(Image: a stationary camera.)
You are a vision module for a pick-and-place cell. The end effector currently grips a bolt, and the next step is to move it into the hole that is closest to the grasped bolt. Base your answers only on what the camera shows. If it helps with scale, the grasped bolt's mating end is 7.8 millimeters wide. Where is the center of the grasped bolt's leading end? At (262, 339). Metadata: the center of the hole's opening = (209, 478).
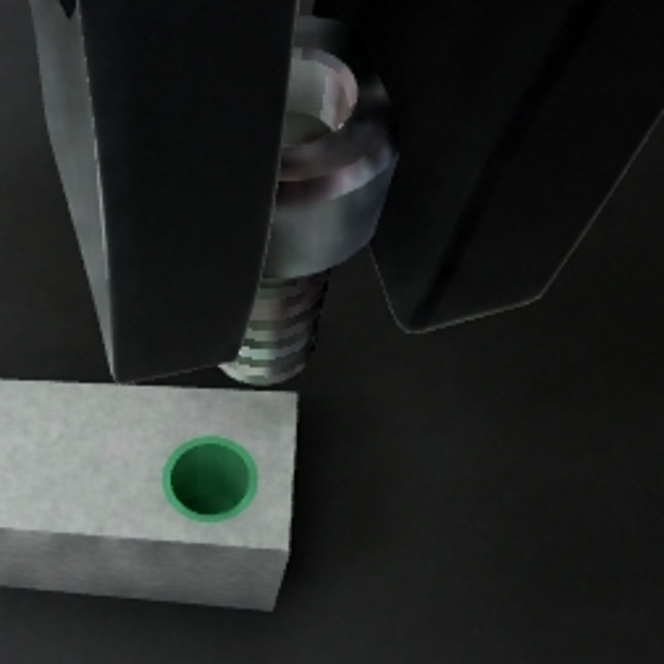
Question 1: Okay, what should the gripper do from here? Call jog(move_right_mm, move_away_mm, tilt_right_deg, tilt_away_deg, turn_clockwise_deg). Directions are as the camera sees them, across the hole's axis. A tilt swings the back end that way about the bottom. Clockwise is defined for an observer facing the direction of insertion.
jog(-3.6, 1.6, 0, 0, 0)
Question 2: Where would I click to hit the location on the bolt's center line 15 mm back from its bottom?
(277, 210)
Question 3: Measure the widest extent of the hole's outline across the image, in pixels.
80
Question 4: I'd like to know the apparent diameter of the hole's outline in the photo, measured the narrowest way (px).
71
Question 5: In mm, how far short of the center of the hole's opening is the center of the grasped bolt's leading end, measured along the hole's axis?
31.2 mm
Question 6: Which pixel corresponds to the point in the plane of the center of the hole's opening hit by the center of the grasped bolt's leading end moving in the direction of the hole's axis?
(242, 494)
